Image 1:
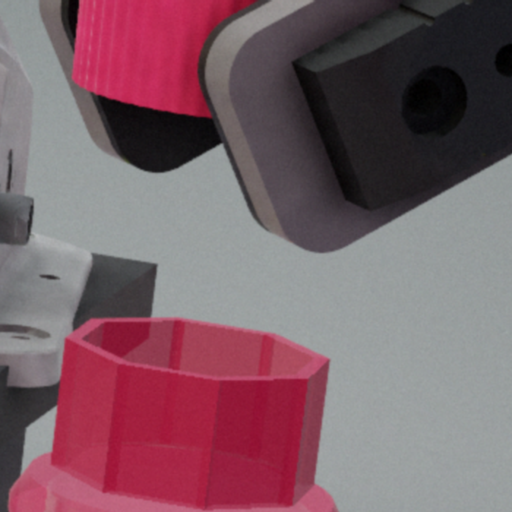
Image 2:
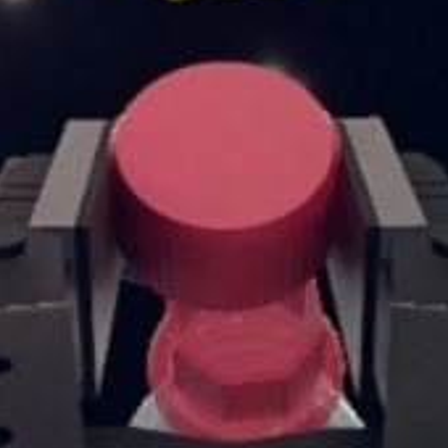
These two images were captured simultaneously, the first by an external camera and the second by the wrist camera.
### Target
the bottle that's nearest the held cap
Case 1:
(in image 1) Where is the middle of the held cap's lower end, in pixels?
(236, 93)

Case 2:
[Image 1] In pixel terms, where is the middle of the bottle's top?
(198, 348)

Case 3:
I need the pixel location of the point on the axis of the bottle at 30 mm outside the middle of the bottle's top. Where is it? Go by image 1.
(236, 32)

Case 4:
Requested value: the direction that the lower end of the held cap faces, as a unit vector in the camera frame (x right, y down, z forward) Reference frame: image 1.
[-0.10, 0.97, 0.24]

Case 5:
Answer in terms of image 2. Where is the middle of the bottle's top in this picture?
(244, 312)

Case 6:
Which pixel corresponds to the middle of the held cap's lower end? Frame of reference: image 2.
(224, 215)

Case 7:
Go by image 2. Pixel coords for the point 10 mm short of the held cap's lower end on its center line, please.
(224, 170)

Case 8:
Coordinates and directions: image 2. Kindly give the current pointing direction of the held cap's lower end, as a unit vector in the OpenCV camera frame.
[0.05, 0.64, 0.76]

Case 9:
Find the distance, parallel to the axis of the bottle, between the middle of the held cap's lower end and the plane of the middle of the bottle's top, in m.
0.025 m

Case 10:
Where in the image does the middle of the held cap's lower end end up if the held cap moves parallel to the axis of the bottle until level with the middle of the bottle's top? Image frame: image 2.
(228, 309)

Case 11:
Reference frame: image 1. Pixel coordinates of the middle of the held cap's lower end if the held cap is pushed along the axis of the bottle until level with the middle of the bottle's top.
(204, 354)

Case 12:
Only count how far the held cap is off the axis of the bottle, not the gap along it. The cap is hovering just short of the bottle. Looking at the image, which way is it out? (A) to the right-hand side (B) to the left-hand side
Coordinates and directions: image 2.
B

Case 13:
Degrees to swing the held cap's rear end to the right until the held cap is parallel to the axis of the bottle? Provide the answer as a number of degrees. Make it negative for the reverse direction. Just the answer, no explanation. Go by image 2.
-1

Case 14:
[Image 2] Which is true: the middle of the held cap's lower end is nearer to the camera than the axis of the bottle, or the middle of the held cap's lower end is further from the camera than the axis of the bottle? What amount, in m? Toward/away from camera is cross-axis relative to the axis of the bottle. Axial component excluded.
0.001 m further
